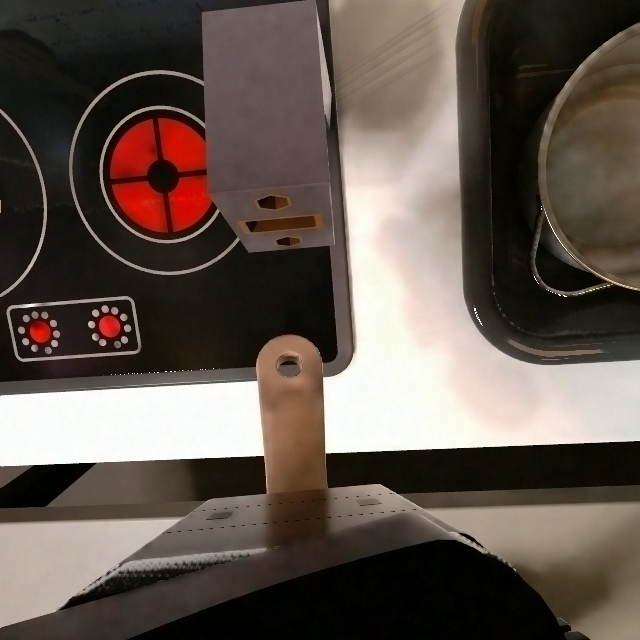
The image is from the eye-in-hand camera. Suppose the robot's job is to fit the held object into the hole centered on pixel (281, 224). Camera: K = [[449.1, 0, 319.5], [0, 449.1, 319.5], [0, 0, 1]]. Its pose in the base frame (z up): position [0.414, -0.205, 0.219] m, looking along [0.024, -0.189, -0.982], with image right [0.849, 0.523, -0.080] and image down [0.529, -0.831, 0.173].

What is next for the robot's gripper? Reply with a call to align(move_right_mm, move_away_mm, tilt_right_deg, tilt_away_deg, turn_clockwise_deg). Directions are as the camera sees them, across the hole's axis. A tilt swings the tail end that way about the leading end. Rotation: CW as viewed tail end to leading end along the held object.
align(0.2, -11.9, 0, 14, -9)
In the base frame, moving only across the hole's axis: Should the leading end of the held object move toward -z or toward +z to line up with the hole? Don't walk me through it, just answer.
+z
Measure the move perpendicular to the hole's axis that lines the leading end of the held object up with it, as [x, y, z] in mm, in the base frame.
[-0.5, 4.4, 11.0]
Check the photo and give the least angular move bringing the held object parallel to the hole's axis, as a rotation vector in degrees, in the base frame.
[11, 8, -2]
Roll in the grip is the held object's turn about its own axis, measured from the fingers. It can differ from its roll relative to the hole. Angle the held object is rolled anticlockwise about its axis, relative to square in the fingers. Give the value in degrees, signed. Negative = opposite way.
-3
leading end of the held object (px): (287, 338)
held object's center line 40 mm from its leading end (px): (295, 473)
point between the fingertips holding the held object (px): (304, 607)
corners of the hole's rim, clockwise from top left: (244, 221), (314, 215), (316, 226), (251, 232)
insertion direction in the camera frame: [-0.07, -0.98, 0.16]
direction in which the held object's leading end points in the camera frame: [-0.09, -0.91, 0.40]
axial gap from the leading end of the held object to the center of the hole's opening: 32.8 mm
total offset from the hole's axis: 11.9 mm
